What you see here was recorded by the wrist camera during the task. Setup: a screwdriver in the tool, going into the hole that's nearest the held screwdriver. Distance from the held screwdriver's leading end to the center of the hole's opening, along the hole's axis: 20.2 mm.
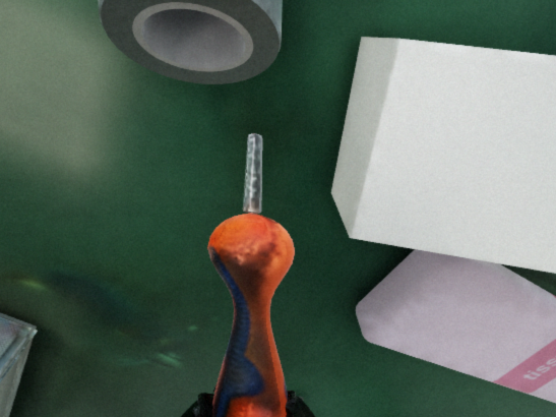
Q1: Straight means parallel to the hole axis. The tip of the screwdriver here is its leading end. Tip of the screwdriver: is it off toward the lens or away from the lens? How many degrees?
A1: Toward the lens, 9.9°

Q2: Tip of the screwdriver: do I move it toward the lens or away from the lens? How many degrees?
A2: Away from the lens, 9.9°

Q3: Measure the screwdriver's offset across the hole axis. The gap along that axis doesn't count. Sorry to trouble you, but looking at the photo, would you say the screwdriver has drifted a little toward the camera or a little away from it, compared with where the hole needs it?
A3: toward

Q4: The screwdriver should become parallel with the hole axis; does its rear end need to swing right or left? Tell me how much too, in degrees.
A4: Left, 0.7°
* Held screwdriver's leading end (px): (255, 134)
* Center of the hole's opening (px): (195, 42)
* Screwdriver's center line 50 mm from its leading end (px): (251, 347)
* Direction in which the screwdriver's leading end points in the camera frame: [0.04, -0.96, -0.29]
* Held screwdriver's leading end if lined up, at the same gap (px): (195, 139)
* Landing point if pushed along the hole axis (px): (256, 31)
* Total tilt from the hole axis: 9.9°
